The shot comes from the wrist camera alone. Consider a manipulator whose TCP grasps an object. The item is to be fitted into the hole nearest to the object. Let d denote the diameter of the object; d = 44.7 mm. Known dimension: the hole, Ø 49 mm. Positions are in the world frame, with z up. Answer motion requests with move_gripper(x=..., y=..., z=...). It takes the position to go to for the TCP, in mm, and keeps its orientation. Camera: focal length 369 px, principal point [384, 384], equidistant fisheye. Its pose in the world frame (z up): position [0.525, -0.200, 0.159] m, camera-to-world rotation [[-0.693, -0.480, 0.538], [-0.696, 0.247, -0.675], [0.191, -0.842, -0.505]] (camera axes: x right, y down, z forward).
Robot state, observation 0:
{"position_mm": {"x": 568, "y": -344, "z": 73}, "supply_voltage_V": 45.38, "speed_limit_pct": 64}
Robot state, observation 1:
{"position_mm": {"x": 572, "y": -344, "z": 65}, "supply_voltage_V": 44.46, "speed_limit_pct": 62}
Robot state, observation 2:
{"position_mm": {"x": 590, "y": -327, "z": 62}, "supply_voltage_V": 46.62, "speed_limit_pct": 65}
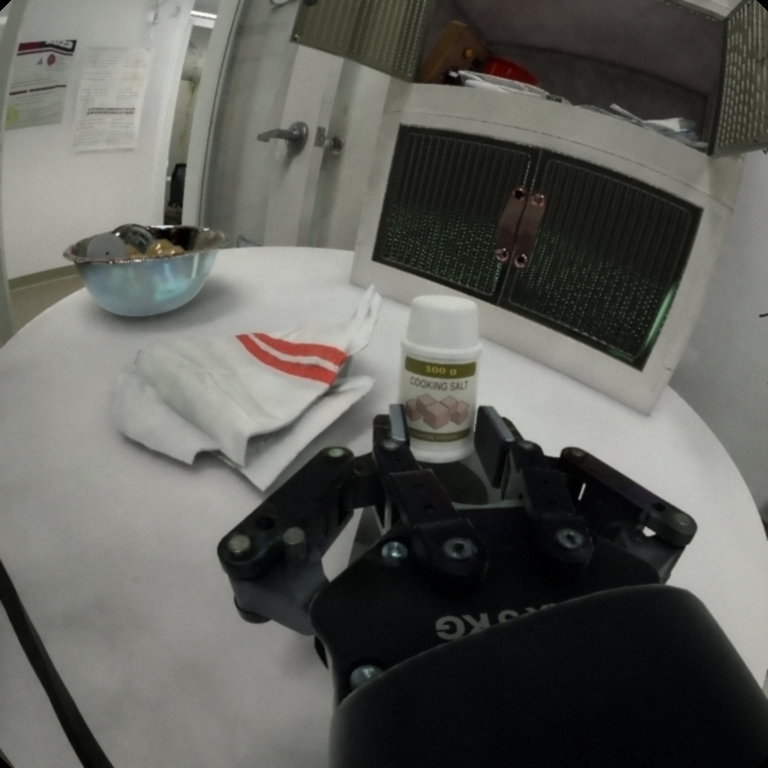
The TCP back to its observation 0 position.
move_gripper(x=568, y=-344, z=73)
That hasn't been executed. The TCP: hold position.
move_gripper(x=590, y=-327, z=62)
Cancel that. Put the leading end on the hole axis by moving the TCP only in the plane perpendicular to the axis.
move_gripper(x=573, y=-323, z=62)
